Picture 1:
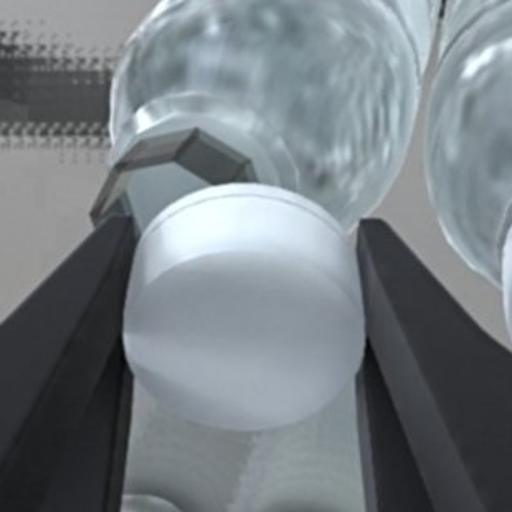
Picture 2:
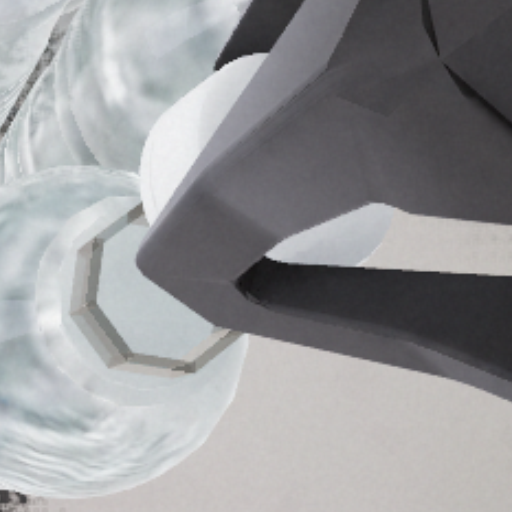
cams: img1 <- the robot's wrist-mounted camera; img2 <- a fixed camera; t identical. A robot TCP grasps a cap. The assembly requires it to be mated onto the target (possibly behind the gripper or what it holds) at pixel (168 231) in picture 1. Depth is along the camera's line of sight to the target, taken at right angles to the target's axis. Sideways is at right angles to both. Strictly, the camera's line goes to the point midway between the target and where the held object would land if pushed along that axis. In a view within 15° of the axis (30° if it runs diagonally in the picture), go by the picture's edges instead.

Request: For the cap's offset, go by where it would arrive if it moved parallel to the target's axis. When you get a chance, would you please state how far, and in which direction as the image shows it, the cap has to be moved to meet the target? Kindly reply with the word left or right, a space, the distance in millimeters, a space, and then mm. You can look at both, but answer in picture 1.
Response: left 12.2 mm
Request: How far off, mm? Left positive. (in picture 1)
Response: -12.2 mm
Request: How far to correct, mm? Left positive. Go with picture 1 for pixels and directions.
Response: 12.2 mm
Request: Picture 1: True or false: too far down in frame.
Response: True
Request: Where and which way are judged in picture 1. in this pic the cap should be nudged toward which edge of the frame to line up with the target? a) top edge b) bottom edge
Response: a
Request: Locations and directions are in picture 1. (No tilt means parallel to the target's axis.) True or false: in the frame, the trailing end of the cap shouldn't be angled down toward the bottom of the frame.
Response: True
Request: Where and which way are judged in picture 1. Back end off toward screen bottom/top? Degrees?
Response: Toward screen bottom, 8.3°
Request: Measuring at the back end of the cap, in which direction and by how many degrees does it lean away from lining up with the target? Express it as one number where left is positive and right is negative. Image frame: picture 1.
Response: -12.5°
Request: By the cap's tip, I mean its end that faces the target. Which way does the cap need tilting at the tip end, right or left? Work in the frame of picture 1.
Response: Right
